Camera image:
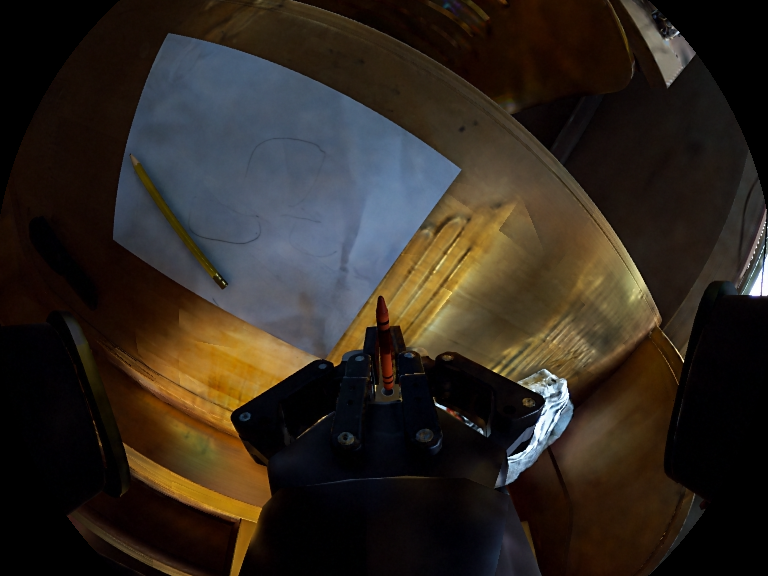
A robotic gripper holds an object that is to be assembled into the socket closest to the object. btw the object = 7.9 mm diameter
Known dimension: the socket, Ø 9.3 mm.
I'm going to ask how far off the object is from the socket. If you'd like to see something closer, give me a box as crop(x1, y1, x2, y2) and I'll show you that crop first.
crop(340, 340, 440, 440)
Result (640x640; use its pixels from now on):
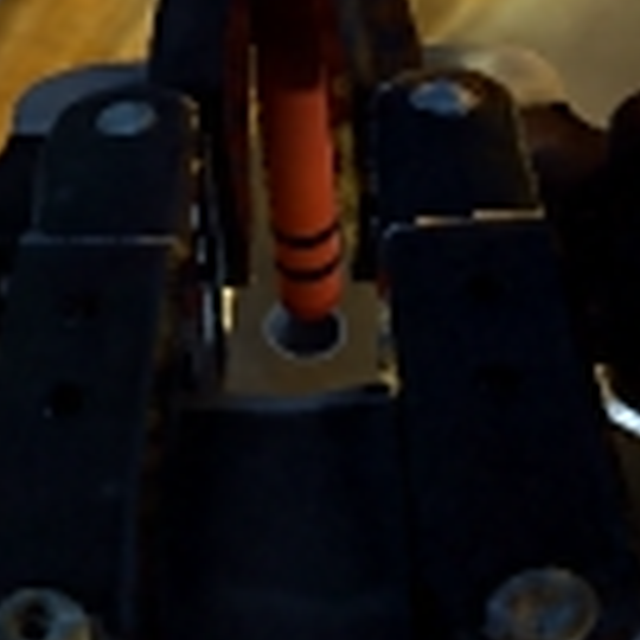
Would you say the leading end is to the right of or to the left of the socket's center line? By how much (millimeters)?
0 mm
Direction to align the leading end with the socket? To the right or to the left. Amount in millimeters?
0 mm
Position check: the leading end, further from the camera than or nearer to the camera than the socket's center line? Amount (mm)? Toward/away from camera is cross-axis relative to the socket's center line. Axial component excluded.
2 mm nearer
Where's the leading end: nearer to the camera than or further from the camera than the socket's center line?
Nearer
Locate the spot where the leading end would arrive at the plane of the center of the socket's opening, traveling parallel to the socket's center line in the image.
(303, 340)
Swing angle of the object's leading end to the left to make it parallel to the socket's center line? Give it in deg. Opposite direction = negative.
8
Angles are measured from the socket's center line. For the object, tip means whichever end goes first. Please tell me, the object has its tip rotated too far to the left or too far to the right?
Too far to the right.
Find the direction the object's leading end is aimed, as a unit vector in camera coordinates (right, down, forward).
[0.06, 0.85, 0.52]
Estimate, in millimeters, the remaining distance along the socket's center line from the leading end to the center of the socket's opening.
9 mm
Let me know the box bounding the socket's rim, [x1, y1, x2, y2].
[269, 301, 341, 357]
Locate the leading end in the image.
(310, 296)
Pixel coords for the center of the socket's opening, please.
(305, 329)
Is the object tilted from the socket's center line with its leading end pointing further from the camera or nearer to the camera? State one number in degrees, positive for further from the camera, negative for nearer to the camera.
3
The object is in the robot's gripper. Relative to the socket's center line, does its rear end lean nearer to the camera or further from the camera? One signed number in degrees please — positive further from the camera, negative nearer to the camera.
-3
